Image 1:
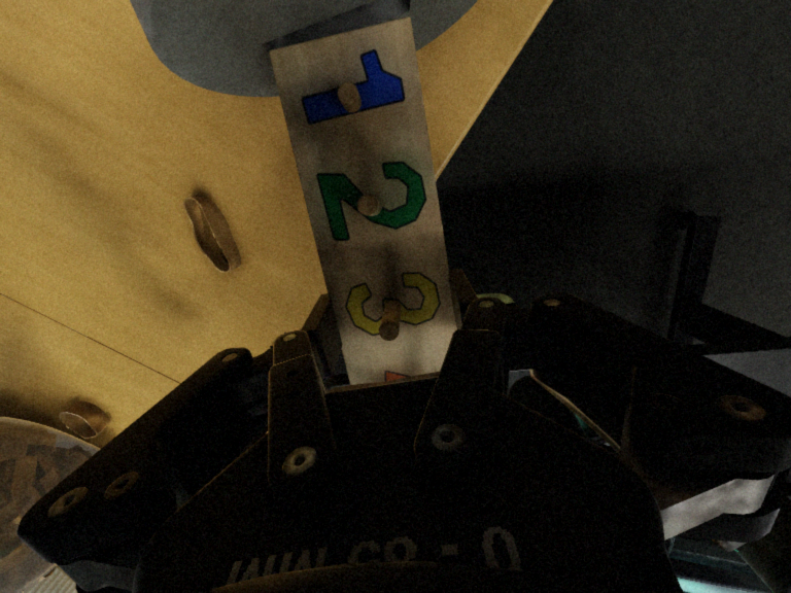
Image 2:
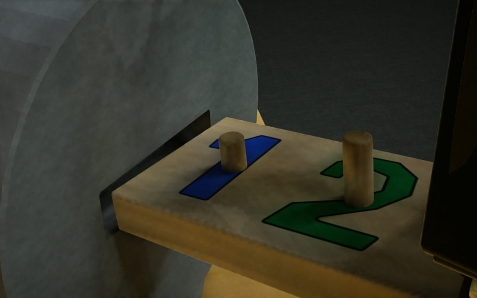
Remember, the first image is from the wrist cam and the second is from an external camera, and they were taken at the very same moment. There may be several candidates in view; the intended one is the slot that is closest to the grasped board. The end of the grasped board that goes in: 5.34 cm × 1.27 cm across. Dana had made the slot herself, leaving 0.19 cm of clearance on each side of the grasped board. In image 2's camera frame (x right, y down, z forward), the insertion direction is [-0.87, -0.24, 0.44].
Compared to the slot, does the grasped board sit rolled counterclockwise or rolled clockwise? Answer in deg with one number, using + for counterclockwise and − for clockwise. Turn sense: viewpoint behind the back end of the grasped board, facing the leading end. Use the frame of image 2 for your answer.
0

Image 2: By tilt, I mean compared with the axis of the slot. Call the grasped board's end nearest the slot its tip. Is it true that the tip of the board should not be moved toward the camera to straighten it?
No

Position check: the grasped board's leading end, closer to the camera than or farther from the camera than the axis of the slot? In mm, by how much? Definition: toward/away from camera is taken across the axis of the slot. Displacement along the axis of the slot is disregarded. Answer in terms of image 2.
1.5 mm closer

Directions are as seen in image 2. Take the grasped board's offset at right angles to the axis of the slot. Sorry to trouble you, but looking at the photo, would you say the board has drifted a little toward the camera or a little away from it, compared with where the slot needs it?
toward
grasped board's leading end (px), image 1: (341, 41)
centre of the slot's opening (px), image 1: (337, 27)
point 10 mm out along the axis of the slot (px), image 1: (346, 57)
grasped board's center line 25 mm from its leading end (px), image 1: (355, 113)
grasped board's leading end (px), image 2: (175, 168)
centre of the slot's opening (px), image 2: (162, 169)
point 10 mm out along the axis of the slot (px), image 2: (189, 177)
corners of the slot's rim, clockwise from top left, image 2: (98, 193), (209, 108), (211, 150), (106, 241)
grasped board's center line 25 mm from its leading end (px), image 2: (241, 187)
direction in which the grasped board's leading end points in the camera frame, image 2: [-0.81, -0.20, 0.56]
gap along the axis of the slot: 5.5 mm
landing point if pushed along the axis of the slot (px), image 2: (161, 164)
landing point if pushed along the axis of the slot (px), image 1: (336, 24)

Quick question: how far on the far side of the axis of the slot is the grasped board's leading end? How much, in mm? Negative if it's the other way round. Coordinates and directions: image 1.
-2.1
